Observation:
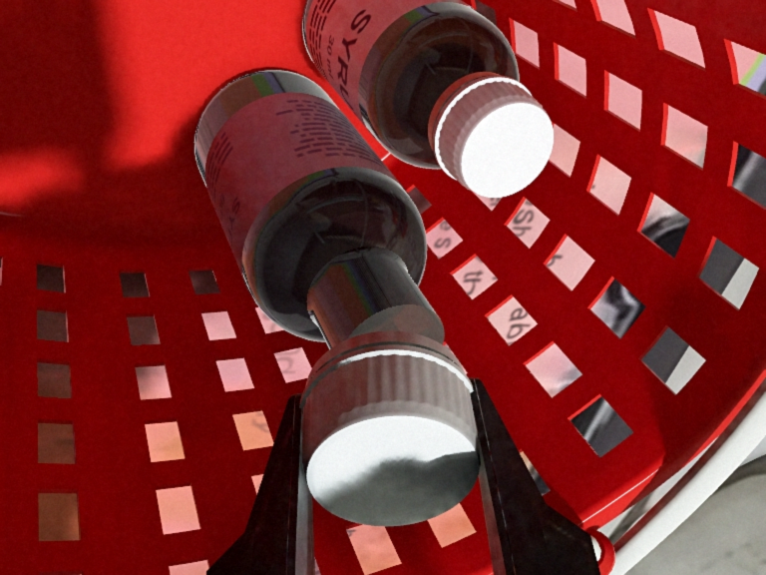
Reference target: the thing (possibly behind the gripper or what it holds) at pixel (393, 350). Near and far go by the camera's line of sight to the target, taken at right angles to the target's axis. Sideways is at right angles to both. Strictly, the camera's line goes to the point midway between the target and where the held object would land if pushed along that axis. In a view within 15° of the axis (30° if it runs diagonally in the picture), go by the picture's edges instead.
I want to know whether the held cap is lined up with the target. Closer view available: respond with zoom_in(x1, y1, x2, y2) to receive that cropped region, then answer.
zoom_in(190, 210, 500, 520)
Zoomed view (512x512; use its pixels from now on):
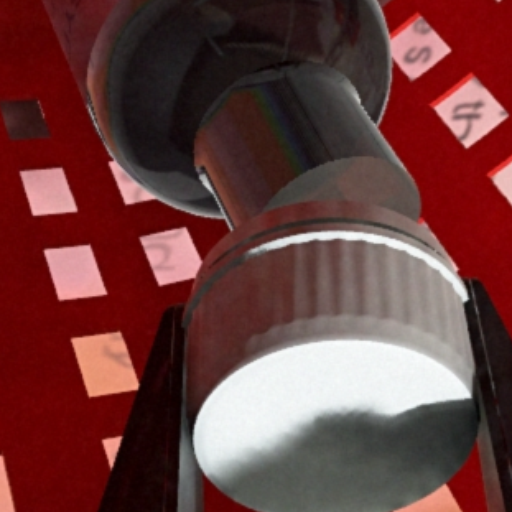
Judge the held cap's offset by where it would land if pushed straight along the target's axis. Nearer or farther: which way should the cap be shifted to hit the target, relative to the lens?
Farther
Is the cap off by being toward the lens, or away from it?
Toward the lens, 5.0 mm.
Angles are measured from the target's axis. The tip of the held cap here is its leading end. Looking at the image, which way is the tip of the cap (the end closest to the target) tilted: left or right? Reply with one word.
right
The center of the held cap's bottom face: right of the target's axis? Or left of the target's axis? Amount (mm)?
left, 4.7 mm
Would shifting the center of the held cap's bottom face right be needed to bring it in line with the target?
yes
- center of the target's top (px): [336, 232]
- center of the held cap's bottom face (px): [324, 297]
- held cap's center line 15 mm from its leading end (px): [333, 407]
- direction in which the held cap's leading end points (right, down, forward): [-0.06, -0.62, 0.78]
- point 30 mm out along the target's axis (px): [447, 420]
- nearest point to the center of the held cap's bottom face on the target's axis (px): [377, 301]
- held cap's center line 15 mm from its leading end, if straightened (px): [379, 398]
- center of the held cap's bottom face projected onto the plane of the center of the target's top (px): [285, 226]
